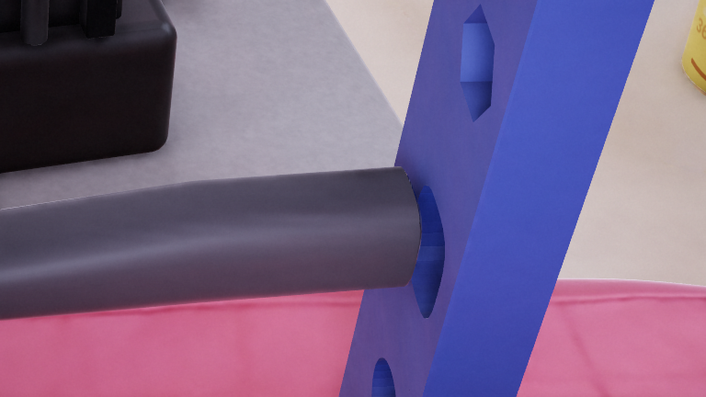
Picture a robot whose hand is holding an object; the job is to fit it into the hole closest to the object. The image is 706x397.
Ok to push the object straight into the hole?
No. Tilt the object's back end 2° toward the top of the picture and 3° to the far side, pivoting on its leading end. Shift the object 6 mm toward the bottom of the picture and 3 mm to the near side. Then push it straight in.
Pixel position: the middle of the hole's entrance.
[426, 252]
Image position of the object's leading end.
[404, 226]
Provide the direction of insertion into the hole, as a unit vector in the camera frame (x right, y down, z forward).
[0.97, -0.03, 0.24]
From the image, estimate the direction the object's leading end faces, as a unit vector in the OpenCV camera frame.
[0.96, -0.06, 0.29]
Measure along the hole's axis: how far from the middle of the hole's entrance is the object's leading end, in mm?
4 mm
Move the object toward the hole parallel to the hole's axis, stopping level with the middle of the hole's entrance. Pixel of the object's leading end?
[421, 226]
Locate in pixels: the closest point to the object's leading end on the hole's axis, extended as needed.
[409, 252]
